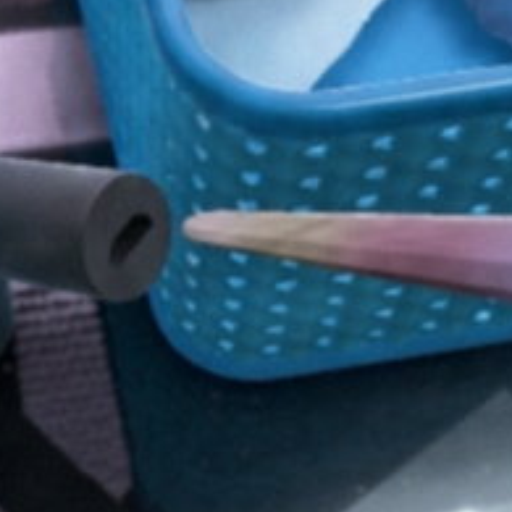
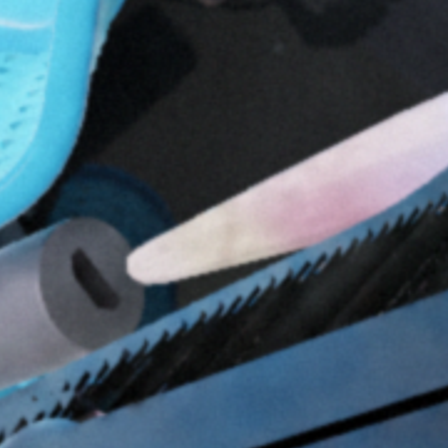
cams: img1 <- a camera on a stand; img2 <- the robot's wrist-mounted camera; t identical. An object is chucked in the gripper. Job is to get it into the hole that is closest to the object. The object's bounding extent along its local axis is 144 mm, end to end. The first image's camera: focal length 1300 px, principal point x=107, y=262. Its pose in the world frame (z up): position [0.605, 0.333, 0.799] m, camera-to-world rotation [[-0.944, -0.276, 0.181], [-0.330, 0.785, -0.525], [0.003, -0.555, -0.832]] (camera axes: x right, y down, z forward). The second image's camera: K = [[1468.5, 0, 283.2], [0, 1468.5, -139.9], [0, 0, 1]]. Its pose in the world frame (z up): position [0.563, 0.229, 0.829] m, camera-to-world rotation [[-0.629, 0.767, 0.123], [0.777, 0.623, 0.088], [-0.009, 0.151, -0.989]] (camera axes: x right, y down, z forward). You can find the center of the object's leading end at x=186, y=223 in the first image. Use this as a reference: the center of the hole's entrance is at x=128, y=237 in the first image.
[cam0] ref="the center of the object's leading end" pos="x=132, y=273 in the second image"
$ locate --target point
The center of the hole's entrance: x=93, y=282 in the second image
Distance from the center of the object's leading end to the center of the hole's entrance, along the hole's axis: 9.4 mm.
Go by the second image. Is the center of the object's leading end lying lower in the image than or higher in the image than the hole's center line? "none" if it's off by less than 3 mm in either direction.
none

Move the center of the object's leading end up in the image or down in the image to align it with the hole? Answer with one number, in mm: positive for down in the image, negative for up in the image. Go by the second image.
-0.6

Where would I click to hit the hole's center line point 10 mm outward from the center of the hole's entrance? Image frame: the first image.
x=198, y=248

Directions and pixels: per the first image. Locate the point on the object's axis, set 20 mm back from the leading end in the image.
x=346, y=240

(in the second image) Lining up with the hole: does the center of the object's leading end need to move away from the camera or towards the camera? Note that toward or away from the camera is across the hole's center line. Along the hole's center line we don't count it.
away

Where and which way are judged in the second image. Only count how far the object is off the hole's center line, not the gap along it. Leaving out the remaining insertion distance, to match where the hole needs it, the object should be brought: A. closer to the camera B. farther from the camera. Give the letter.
B

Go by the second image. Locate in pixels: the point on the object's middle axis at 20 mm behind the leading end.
x=265, y=222

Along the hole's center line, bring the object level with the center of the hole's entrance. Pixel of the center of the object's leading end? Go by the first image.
x=121, y=214

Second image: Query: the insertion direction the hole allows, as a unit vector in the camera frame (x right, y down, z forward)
[-0.70, 0.42, 0.58]

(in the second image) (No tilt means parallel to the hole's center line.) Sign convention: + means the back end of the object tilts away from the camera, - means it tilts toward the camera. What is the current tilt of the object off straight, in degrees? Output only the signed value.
-2

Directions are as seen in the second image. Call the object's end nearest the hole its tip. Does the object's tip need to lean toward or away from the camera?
It needs to lean toward the camera.

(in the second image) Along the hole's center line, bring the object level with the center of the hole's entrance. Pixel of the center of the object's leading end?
x=74, y=295

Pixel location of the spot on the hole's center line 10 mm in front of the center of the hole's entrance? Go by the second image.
x=153, y=258

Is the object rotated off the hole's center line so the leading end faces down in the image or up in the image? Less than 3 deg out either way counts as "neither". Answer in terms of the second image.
neither
